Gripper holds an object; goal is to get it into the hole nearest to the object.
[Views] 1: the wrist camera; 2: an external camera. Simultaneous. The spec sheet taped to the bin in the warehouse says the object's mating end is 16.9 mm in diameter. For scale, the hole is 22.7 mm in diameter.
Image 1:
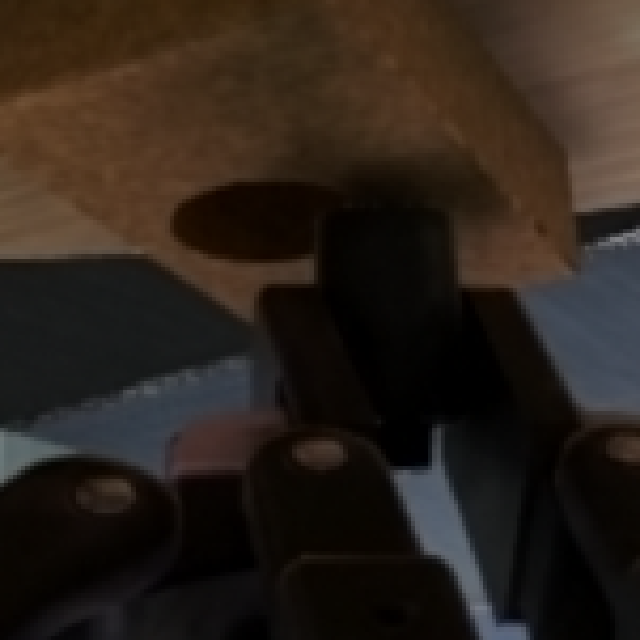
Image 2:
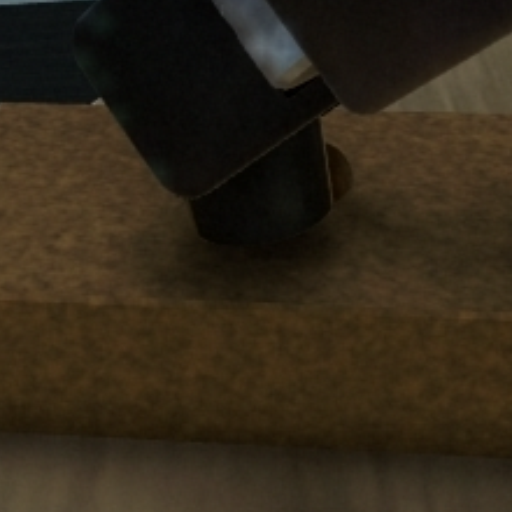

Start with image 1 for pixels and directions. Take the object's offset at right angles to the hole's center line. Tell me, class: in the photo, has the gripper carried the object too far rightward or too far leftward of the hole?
It has carried it too far rightward.
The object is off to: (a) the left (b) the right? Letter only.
b
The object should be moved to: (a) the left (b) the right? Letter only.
a
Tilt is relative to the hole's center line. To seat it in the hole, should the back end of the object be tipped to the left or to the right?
right
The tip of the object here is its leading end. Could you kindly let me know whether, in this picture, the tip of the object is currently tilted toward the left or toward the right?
The tip is tilted toward the right.
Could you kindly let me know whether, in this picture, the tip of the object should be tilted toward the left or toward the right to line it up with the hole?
The tip should be tilted toward the left.
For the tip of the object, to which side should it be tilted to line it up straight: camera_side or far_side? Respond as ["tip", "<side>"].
["tip", "far_side"]
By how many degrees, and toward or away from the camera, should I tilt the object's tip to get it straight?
14 degrees, away from the camera.
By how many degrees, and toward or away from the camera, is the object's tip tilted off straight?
14 degrees, toward the camera.
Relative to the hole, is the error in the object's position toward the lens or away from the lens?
Toward the lens
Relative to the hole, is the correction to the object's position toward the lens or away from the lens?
Away from the lens
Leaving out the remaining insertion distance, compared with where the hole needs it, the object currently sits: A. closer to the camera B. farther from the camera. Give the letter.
A
